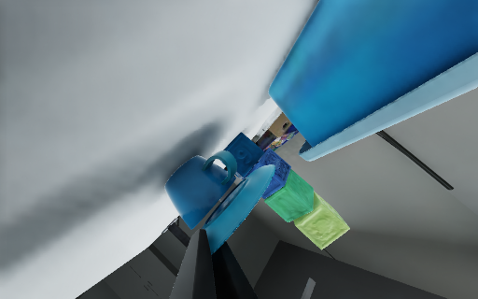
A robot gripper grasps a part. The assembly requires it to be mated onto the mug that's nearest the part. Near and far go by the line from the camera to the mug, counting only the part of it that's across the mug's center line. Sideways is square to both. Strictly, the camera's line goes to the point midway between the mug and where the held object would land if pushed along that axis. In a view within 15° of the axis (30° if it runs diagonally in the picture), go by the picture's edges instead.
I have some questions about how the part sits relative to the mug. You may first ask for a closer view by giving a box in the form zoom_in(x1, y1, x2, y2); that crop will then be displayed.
zoom_in(170, 130, 300, 260)
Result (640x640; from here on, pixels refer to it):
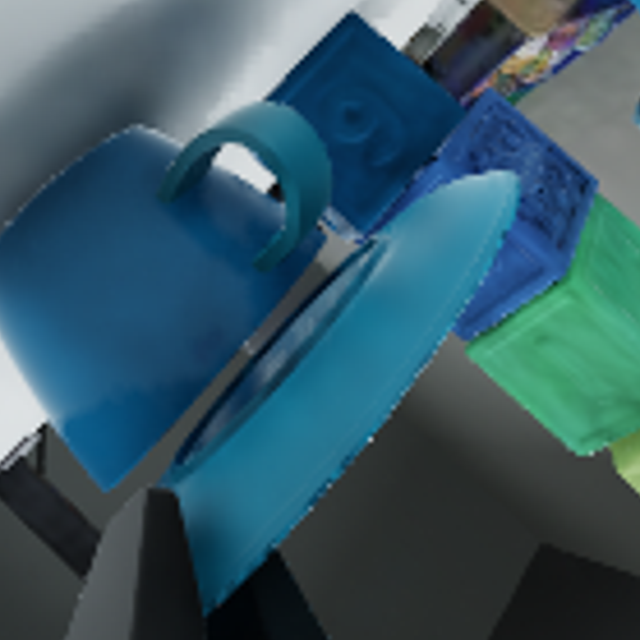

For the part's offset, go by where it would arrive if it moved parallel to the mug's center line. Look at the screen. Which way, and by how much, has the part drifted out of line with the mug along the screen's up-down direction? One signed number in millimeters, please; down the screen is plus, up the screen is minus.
-7.9 mm

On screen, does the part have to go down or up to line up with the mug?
Down
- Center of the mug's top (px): (223, 355)
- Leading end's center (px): (278, 343)
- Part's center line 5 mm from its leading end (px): (299, 364)
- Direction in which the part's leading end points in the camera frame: [-0.73, -0.68, 0.08]
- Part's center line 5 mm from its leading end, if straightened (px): (299, 363)
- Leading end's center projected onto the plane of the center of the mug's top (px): (256, 323)
